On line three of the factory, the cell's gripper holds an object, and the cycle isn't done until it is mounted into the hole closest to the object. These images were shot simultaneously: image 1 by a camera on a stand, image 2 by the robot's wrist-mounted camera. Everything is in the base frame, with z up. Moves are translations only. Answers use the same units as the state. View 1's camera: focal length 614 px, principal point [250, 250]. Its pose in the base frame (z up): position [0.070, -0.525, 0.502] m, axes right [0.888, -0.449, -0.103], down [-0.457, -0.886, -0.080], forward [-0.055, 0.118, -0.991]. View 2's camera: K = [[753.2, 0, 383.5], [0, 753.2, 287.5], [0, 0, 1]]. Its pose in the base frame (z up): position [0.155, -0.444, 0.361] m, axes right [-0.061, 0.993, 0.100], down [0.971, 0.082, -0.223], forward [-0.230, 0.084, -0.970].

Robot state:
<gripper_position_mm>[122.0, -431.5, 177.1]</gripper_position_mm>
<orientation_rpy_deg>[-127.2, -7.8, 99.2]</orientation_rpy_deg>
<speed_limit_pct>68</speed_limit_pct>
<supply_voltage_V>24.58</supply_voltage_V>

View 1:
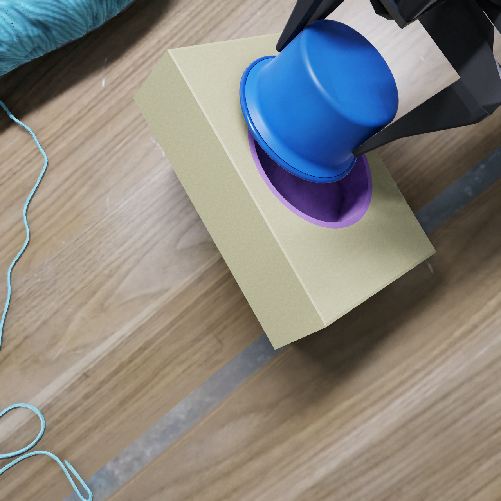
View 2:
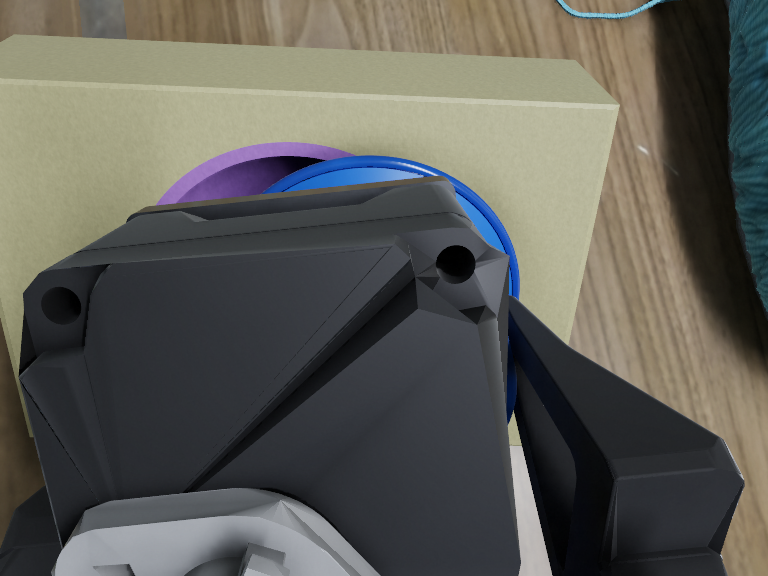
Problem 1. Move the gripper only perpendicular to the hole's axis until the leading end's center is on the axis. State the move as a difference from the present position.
[5.2, -20.3, -5.0]
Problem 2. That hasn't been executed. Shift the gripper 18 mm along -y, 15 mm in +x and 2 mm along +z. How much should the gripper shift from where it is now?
[15.0, -18.0, 2.0]
